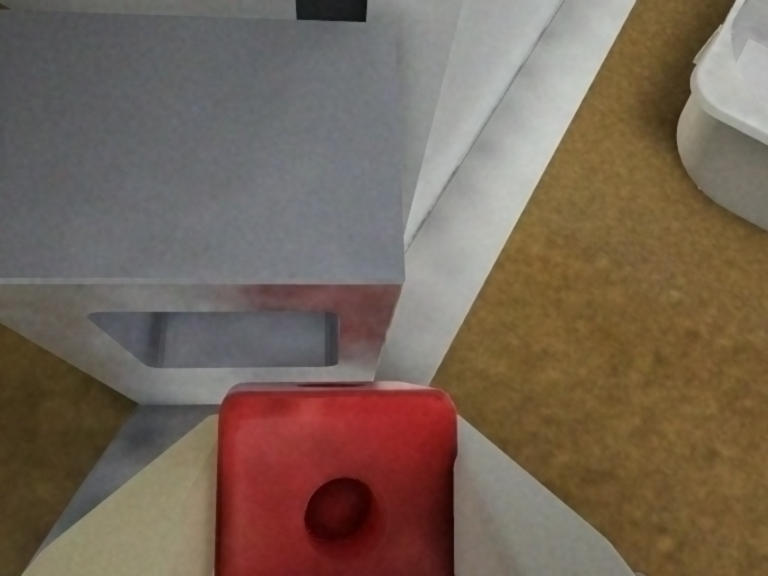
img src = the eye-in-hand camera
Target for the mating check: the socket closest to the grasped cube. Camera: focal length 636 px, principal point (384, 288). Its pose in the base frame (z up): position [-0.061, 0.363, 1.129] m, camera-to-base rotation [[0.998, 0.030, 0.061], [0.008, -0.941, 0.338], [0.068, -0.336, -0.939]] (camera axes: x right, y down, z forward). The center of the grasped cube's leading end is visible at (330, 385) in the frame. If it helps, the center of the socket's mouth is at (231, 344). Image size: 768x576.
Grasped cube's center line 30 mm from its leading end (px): (328, 571)
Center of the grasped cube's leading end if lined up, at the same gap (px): (229, 383)
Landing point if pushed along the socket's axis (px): (330, 347)

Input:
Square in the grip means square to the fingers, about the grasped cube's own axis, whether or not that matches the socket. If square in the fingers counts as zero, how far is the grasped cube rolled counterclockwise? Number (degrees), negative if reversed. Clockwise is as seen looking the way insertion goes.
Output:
-7

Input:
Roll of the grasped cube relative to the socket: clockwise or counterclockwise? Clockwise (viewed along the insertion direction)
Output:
Clockwise

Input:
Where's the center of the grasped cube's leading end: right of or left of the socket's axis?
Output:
Right

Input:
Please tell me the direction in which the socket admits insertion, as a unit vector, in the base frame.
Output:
[-0.04, 1.00, 0.00]

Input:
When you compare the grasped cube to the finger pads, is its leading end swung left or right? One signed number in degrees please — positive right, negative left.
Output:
0

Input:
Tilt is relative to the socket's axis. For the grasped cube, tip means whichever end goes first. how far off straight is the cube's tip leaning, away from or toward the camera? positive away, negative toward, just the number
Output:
-14°

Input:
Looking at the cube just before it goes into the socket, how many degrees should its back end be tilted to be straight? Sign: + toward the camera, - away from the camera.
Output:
+14°

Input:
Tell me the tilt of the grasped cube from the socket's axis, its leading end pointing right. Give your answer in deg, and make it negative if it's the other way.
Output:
-1

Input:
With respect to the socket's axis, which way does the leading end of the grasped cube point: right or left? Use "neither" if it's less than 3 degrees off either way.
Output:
neither

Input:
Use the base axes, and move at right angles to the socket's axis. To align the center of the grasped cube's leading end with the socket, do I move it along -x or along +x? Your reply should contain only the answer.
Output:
-x

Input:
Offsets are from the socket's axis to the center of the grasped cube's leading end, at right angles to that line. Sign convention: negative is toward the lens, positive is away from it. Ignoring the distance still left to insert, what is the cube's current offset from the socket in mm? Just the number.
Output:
1.5

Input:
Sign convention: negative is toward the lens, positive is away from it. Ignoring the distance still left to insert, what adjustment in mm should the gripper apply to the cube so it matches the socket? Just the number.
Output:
-1.5

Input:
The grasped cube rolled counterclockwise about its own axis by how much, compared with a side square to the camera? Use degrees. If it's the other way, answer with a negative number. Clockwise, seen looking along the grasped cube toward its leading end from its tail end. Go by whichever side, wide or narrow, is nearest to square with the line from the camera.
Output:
-7
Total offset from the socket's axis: 16.4 mm
